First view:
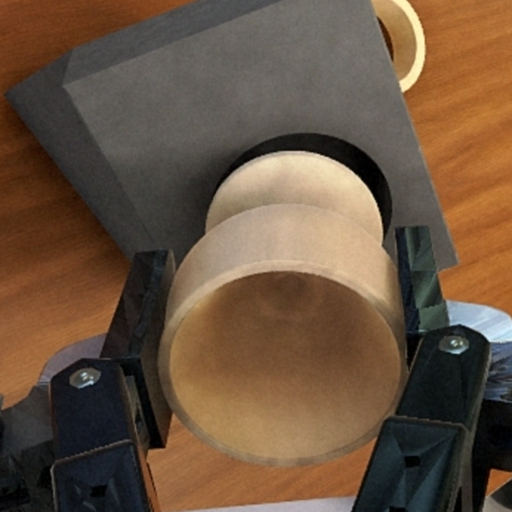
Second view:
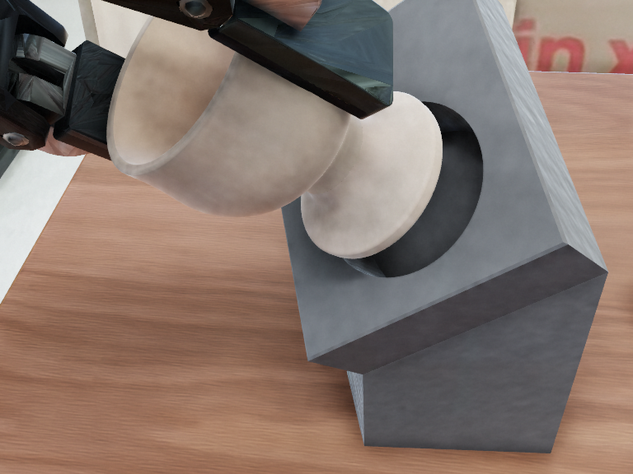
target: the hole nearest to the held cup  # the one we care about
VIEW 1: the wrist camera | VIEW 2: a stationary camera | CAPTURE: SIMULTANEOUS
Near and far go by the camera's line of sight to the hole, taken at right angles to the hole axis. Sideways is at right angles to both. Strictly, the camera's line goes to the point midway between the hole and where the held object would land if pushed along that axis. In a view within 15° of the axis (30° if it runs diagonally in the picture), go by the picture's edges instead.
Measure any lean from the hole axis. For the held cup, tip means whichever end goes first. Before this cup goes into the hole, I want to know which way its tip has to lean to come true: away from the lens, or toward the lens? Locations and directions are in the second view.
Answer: Away from the lens
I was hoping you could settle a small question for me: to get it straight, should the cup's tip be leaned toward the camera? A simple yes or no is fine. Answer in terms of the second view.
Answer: No
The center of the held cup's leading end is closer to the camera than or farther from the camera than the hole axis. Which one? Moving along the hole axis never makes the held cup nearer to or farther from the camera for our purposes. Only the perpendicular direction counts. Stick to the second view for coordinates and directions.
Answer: Farther
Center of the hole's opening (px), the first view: x=302, y=215
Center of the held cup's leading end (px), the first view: x=295, y=229
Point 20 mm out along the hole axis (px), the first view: x=311, y=260
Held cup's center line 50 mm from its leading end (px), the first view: x=287, y=348
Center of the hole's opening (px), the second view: x=398, y=187
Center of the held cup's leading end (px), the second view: x=374, y=178
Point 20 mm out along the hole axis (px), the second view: x=348, y=158
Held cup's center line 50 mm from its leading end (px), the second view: x=204, y=80
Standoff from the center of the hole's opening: 7 mm
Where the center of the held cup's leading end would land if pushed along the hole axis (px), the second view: x=390, y=187
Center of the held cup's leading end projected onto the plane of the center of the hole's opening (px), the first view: x=292, y=214
